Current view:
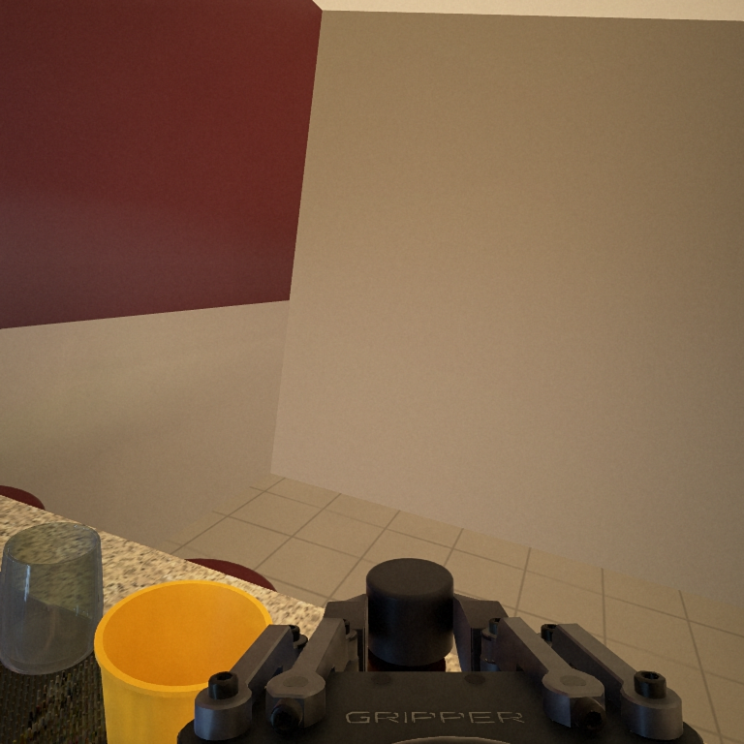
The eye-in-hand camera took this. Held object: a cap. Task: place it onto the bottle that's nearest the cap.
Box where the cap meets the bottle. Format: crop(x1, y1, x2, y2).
crop(300, 520, 490, 710)
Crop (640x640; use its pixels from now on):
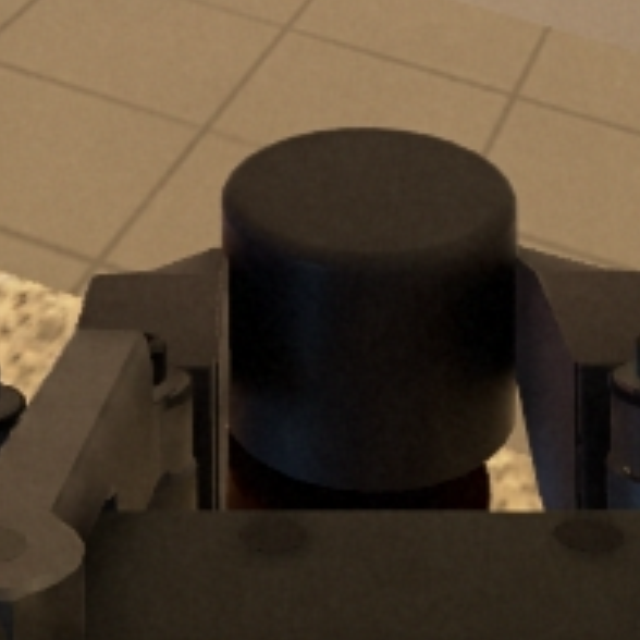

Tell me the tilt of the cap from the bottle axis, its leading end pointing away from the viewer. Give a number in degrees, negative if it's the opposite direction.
-4

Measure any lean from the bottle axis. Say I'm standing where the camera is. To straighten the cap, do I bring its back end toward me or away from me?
Toward
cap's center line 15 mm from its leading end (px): (368, 268)
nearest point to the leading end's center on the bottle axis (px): (364, 430)

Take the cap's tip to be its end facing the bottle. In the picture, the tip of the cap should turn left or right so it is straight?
left

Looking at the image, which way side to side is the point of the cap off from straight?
Right

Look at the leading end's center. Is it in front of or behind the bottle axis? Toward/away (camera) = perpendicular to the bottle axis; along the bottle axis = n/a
behind

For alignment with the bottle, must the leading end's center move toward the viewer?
yes
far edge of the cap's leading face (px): (384, 324)
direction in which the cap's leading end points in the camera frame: [0.01, 0.99, 0.13]
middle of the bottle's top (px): (359, 457)
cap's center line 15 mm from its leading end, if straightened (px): (391, 276)
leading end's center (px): (368, 401)
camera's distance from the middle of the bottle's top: 23.2 cm
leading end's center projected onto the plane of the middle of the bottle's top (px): (364, 428)
